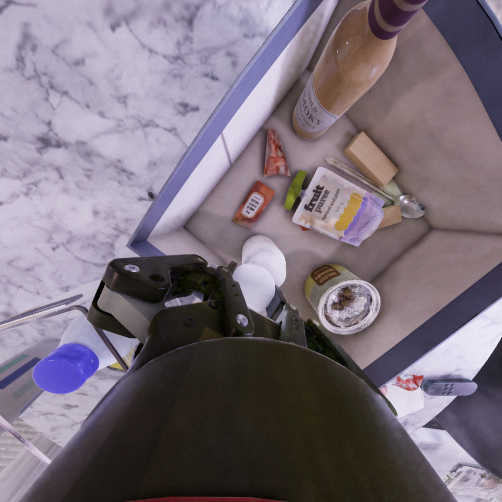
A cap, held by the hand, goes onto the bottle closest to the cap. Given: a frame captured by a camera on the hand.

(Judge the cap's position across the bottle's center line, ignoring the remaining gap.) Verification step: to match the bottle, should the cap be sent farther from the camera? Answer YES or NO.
NO

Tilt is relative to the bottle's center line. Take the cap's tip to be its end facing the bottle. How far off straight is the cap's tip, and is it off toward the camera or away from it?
11°, away from the camera

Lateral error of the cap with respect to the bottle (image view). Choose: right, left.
Left
